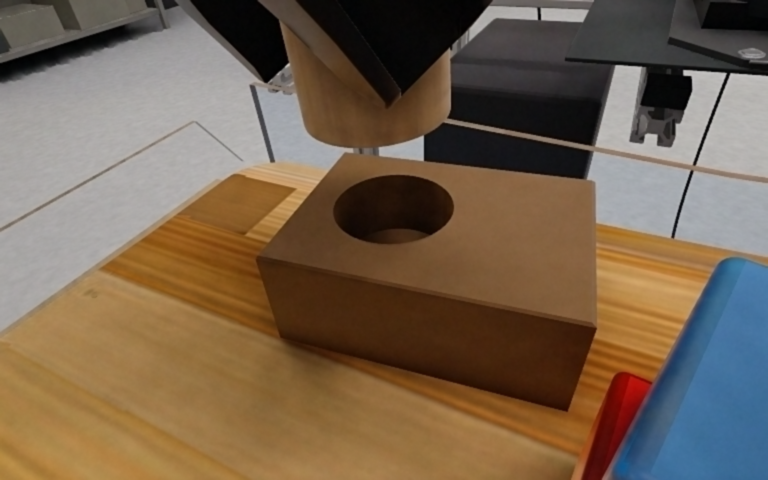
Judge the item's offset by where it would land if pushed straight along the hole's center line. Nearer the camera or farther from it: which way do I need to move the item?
Farther from it.

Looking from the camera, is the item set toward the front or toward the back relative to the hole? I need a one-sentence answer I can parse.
It is set toward the front.

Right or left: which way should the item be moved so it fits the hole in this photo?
right

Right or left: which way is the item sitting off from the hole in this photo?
left

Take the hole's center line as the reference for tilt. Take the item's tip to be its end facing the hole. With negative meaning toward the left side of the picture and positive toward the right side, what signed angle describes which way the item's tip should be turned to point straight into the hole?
-3°
